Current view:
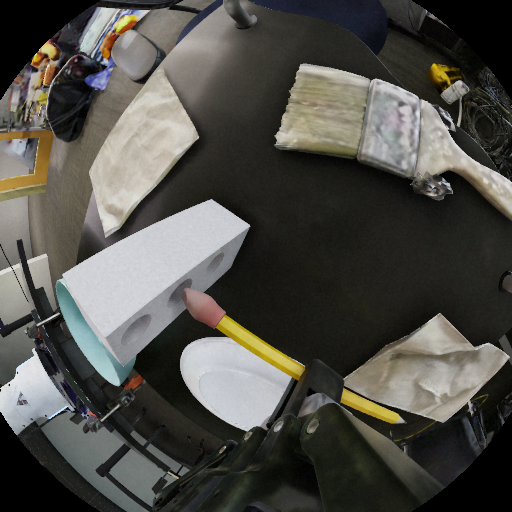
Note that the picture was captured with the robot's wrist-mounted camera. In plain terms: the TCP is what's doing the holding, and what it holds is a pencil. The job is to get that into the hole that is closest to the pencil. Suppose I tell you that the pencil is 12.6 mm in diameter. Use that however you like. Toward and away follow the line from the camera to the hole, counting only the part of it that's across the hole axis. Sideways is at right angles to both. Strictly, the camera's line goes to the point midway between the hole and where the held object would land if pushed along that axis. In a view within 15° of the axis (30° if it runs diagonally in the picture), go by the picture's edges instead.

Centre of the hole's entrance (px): (180, 293)
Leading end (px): (183, 292)
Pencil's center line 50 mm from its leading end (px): (272, 355)
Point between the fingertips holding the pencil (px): (319, 375)
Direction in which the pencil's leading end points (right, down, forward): [-0.81, -0.57, 0.08]
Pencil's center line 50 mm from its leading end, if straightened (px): (271, 359)
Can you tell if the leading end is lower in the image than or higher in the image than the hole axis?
Higher
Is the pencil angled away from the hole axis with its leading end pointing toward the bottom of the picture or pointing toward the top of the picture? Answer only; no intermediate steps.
Down
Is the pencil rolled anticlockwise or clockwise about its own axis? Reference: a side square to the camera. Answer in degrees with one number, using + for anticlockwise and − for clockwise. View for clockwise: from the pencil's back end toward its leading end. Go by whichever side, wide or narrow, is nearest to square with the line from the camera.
-31
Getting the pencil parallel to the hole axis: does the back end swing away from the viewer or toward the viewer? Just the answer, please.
Toward
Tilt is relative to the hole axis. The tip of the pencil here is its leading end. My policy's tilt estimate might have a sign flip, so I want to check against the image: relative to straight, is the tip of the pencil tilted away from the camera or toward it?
The tip is tilted toward the camera.
